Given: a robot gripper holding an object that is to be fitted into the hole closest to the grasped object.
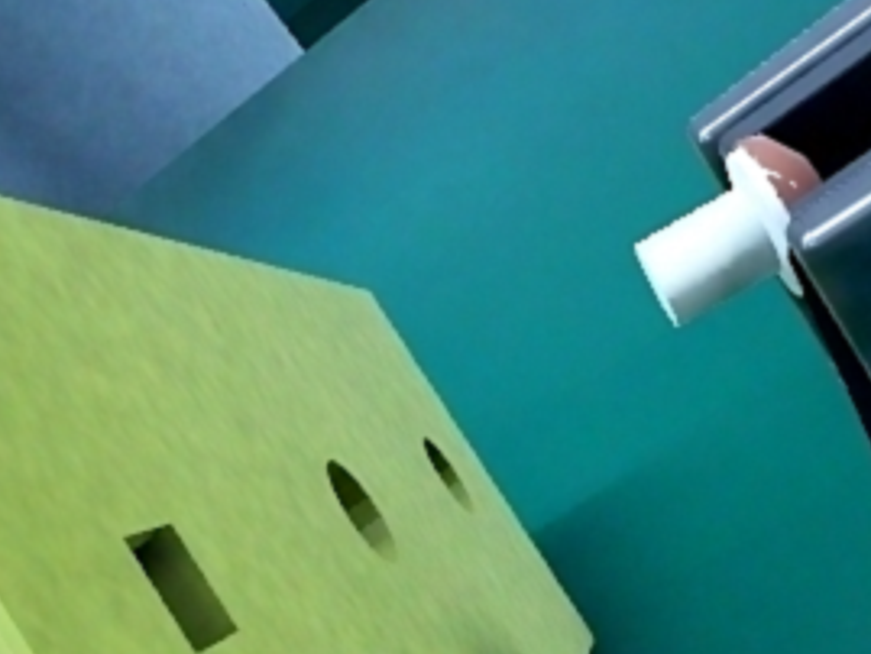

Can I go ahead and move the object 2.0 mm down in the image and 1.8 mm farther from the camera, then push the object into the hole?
Not yet. Tilt the object's rear end 5° up in the image and 3° closer to the camera, pivoting on its leading end. Then make that move, and slide it straight in.
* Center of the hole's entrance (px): (362, 511)
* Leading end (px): (656, 286)
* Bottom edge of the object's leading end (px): (677, 327)
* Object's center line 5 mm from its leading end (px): (721, 250)
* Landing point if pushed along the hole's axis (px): (344, 493)
